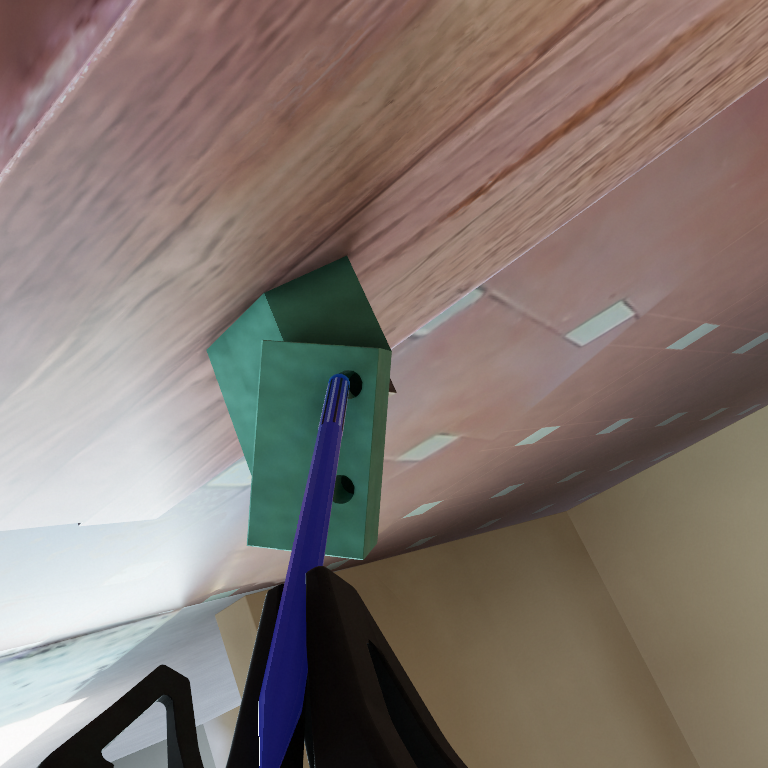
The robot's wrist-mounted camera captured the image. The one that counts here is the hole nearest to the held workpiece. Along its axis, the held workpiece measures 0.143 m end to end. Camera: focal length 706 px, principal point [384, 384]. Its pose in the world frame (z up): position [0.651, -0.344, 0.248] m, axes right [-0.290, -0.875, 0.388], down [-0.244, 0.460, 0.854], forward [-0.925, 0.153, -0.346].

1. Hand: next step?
Tilt the held workpiece's back end 9° left and 22° up in the image, pivoting on its leading end. Move the held workpiece 2.0 mm right. Then push it straight in.
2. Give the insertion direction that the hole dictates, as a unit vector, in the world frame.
[-0.96, 0.00, -0.28]
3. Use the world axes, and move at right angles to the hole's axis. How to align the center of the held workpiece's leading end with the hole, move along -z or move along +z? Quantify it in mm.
1.7 mm +z
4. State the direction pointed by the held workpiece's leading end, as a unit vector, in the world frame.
[-0.77, -0.04, -0.64]
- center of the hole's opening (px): [348, 384]
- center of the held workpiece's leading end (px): [339, 381]
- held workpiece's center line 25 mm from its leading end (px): [333, 414]
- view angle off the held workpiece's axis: 22°
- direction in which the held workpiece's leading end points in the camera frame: [0.01, -0.37, 0.93]
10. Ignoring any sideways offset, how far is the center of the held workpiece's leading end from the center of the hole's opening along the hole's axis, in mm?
Unclear from nearly end-on: about 0 to 14 mm. A side view would settle it.
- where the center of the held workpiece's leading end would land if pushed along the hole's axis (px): [341, 381]
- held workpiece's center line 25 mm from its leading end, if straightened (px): [318, 381]
